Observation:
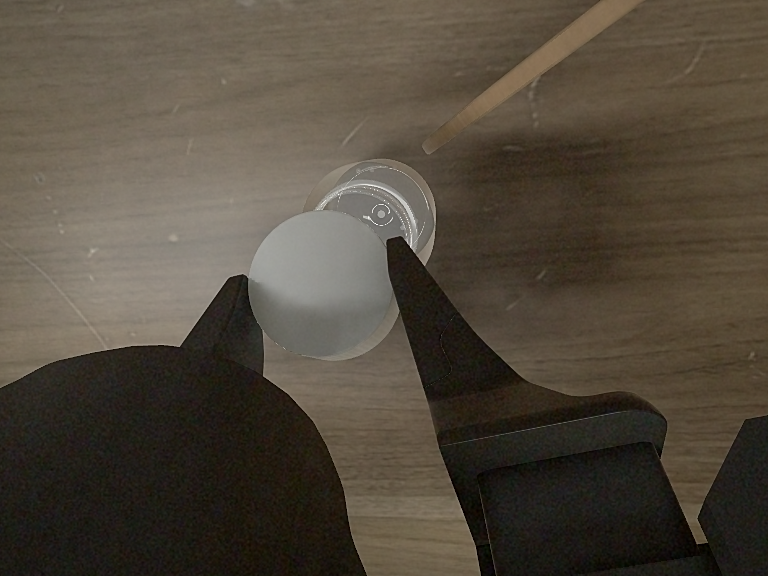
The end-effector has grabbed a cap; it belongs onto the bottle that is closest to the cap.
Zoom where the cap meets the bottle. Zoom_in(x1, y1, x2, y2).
zoom_in(160, 110, 480, 430)
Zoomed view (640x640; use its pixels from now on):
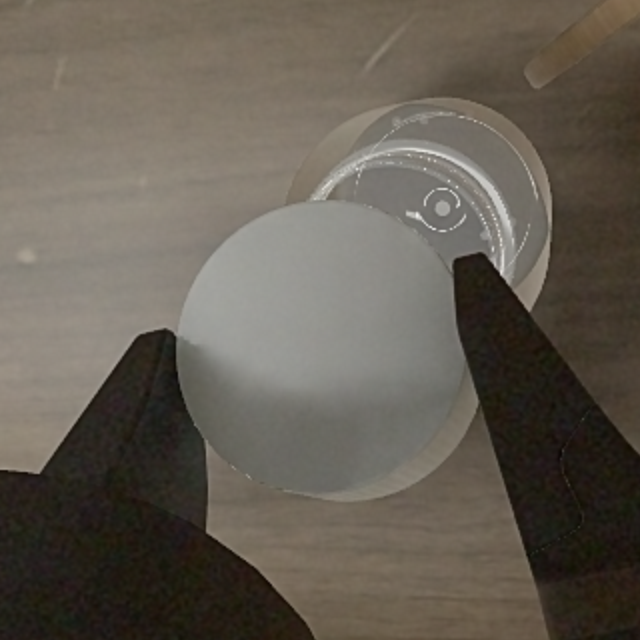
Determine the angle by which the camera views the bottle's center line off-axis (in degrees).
12.1
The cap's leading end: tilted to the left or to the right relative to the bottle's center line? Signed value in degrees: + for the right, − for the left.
2.9
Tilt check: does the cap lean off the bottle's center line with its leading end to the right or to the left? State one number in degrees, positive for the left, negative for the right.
-2.9
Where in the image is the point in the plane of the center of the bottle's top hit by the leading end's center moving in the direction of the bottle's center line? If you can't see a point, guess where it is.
(366, 343)
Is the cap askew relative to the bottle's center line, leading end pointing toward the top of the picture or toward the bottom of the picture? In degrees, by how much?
22.5 degrees down
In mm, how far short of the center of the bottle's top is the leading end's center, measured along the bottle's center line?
Unclear when looking along the axis: roughly 4 to 22 mm. A side view would settle it.
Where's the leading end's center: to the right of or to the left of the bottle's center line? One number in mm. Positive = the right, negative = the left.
-4.1
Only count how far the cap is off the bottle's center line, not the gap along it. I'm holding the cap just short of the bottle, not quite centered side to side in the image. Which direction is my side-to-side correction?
Rightward.
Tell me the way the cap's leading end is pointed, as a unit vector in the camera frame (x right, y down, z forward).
[0.13, 0.16, 0.98]
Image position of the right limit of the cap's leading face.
(484, 367)
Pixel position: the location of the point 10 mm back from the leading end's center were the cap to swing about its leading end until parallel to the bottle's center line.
(336, 384)
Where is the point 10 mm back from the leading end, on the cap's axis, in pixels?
(333, 353)
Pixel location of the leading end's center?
(350, 365)
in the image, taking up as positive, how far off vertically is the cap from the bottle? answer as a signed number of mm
-11.5 mm
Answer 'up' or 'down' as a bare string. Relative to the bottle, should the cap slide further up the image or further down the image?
up
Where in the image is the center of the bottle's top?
(393, 266)
